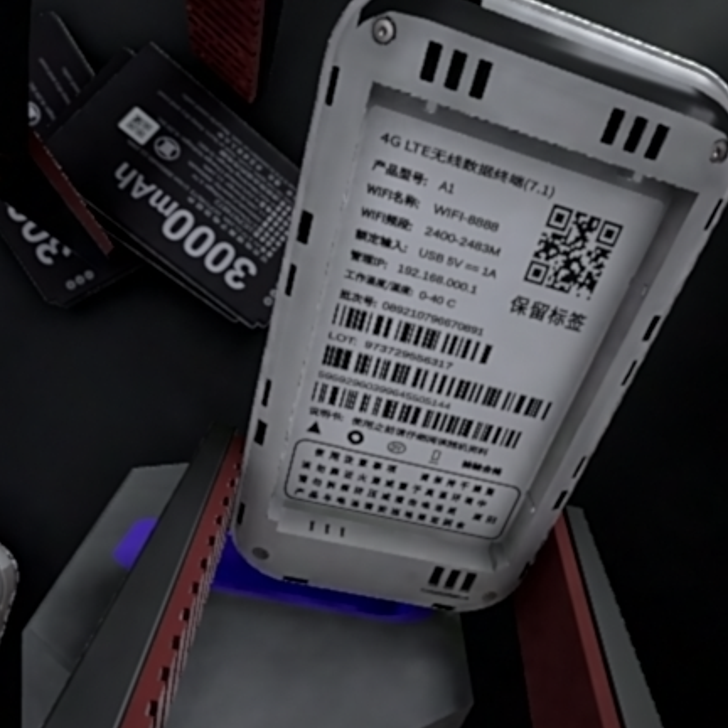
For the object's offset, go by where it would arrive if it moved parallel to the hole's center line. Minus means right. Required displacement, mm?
19.0 mm

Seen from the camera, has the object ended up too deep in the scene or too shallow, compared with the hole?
Too shallow

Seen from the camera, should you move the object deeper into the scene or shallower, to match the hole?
Deeper

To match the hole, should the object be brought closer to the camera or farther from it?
Farther
